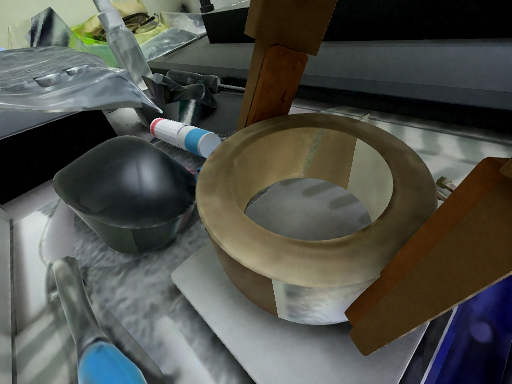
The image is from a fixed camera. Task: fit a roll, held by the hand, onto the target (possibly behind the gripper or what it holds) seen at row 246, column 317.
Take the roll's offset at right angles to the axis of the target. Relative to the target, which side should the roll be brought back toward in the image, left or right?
Right
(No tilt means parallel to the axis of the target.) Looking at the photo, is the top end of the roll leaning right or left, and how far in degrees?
Right, 6.2°
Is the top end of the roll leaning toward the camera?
Yes
